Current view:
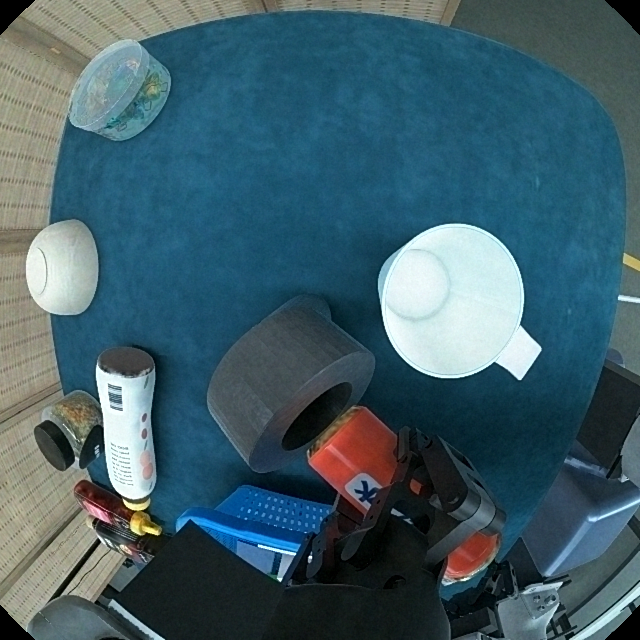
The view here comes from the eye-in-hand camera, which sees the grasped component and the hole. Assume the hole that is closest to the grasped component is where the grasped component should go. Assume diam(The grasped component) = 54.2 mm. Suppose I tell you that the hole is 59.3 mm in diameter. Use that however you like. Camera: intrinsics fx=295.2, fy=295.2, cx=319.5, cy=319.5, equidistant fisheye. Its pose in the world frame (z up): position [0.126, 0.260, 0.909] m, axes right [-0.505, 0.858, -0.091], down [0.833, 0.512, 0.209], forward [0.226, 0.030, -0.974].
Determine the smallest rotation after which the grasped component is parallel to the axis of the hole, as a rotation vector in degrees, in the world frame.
[11, -3, 5]
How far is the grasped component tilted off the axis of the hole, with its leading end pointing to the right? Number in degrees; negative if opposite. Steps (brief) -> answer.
Leading end at [330, 428]
50 mm back along its center line: [383, 477]
If it were straight, that would be at [384, 479]
The difference has a component of 0.5 px to the right
At about 1.52 px/mm, that's 0.5 / 1.52 = 0.3 mm
Its rear end leans asin(0.3 / 50) = 0° that way
Final answer: 0
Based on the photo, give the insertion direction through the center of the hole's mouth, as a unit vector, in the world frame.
[0.00, -0.84, -0.54]
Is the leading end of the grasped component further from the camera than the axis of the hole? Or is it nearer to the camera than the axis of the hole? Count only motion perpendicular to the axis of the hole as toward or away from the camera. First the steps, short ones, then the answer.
Leading end at [330, 428], hole at [318, 418]
Gap along the axis ≈ 5.1 mm
Pushed straight in, it lands at [325, 423]
Its miss has a component of 8.5 px further from the camera
Scale that way ≈ 0.44 px/mm
Offset = 8.5 / 0.44 = 19.3 mm
Final answer: Further
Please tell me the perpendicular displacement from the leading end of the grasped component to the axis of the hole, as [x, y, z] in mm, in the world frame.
[-9.6, -9.2, 14.2]
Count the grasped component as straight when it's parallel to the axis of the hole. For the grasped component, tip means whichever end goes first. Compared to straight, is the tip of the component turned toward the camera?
Yes
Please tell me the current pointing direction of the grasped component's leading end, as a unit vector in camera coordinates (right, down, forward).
[-0.70, -0.64, 0.30]
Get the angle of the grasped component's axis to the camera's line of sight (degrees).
88
